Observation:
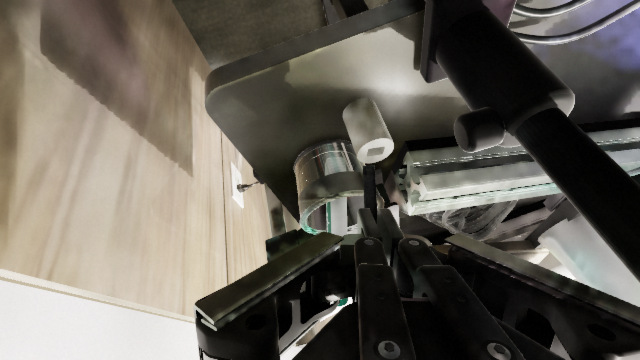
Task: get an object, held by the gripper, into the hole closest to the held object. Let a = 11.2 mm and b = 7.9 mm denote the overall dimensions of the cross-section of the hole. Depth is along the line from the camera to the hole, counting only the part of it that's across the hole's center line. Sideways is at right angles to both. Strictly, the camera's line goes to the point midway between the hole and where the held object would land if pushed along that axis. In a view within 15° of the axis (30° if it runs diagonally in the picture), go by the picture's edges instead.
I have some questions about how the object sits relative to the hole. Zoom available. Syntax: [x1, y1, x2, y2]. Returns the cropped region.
[310, 110, 410, 210]
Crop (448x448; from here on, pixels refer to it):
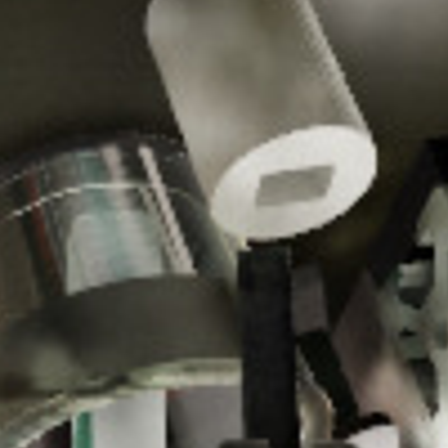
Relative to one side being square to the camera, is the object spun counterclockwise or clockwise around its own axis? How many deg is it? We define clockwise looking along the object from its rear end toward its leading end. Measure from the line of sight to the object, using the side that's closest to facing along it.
Hard to tell from this view: probably between 24° clockwise and 11° counterclockwise. A closer look or another angle would help.
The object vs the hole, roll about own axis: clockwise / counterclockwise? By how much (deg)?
Unclear from this view: somewhere between 8° clockwise and 27° counterclockwise. I'd look again from closer, or from another side.
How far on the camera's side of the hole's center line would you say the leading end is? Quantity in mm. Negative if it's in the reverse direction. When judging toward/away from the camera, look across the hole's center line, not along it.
-2.2
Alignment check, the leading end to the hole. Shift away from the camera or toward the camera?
Toward
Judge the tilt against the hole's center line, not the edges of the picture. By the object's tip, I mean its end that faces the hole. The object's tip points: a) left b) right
b
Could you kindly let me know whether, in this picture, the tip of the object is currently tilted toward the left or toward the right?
The tip is tilted toward the right.
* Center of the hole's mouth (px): (294, 186)
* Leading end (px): (263, 253)
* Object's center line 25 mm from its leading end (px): (270, 417)
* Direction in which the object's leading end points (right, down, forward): [0.03, -0.90, 0.44]
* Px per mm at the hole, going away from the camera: 4.0
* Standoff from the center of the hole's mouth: 7.2 mm
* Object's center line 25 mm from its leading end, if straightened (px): (319, 403)
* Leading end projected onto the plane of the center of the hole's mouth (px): (248, 213)
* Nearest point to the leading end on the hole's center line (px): (310, 226)
